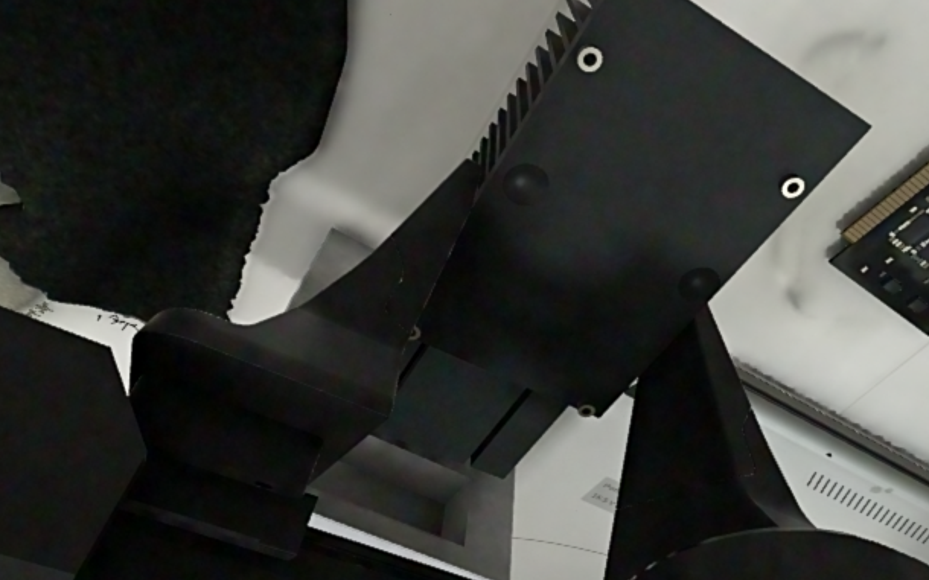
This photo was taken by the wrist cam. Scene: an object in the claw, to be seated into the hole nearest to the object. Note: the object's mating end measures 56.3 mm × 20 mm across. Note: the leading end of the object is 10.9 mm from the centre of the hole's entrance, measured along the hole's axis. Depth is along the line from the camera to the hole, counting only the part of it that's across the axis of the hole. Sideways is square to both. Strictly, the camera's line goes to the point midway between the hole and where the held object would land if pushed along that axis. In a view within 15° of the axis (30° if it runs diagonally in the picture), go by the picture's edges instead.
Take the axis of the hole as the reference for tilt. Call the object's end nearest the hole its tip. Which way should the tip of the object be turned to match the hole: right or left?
Left

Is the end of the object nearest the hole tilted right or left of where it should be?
right

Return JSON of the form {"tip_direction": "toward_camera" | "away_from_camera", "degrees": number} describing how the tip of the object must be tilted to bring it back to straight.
{"tip_direction": "away_from_camera", "degrees": 2}

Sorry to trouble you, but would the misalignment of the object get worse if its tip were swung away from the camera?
No

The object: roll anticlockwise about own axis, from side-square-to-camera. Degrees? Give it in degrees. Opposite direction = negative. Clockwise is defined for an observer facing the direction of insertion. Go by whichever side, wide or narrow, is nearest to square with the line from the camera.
21

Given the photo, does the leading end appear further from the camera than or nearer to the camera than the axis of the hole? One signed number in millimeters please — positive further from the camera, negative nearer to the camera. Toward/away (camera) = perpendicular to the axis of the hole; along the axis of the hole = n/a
15.9

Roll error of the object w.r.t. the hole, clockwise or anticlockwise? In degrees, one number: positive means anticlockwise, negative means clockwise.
1

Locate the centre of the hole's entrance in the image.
[381, 475]

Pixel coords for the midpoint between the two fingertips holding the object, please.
[568, 228]

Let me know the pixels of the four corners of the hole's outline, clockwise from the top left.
[300, 405], [472, 478], [464, 546], [271, 472]

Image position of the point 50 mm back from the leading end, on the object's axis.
[506, 309]

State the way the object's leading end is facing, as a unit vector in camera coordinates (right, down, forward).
[-0.51, 0.74, 0.44]

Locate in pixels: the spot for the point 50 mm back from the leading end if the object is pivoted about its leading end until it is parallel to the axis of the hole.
[512, 319]

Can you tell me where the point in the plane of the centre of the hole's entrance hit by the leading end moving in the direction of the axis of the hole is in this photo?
[407, 440]

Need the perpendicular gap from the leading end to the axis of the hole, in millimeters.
15.9 mm
